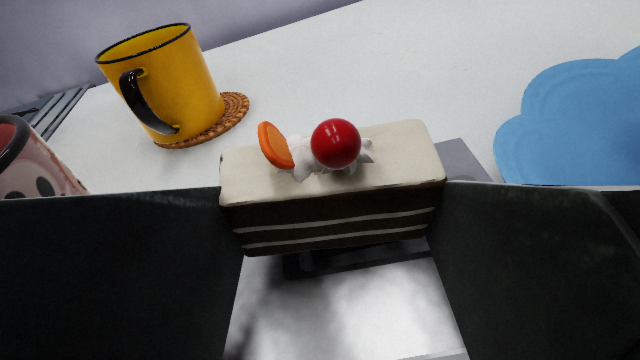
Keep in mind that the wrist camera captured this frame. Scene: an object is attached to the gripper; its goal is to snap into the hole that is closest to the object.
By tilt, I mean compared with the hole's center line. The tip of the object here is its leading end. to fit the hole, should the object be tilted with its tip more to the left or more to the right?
right

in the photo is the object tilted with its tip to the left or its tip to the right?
left

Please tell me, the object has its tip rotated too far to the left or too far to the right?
Too far to the left.

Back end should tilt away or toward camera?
away

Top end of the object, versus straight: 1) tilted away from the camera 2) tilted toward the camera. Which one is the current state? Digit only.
2

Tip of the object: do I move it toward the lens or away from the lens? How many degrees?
Toward the lens, 14°

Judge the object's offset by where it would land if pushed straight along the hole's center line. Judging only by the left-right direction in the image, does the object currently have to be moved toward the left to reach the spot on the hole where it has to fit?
No

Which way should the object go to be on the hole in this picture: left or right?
right
